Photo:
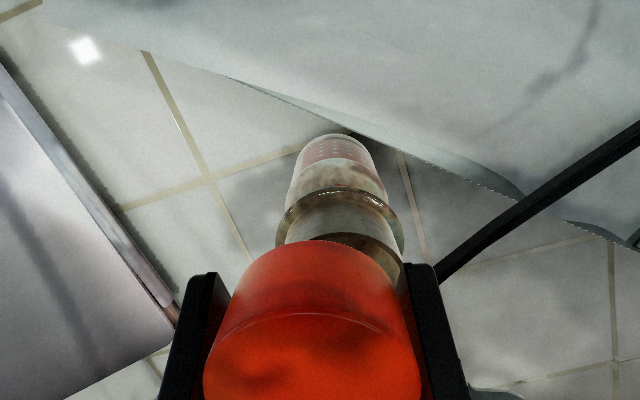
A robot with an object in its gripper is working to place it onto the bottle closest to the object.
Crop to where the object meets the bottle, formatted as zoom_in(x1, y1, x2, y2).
zoom_in(140, 90, 450, 400)
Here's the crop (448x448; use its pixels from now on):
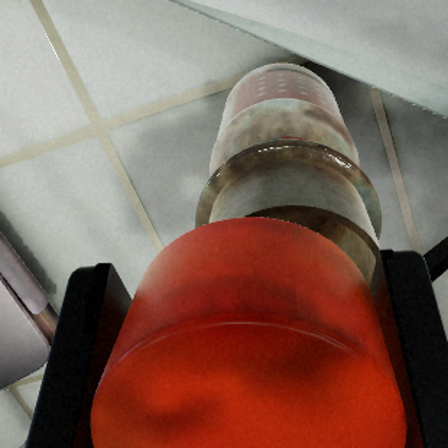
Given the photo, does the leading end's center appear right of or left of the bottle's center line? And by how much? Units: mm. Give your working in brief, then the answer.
Leading end at [253, 320], bottle at [292, 290]
Gap along the axis ≈ 9.1 mm
Pushed straight on, it lands at [254, 288]
Its miss has a component of 37.6 px left
Scale that way ≈ 5.08 px/mm
Offset = 37.6 / 5.08 = 7.4 mm
Answer: 7.4 mm left
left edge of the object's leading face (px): [135, 320]
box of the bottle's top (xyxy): [196, 204, 389, 363]
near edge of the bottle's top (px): [292, 204]
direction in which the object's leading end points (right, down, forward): [0.02, -0.38, 0.92]
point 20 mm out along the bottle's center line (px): [297, 369]
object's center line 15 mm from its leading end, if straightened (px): [250, 388]
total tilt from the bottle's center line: 0°
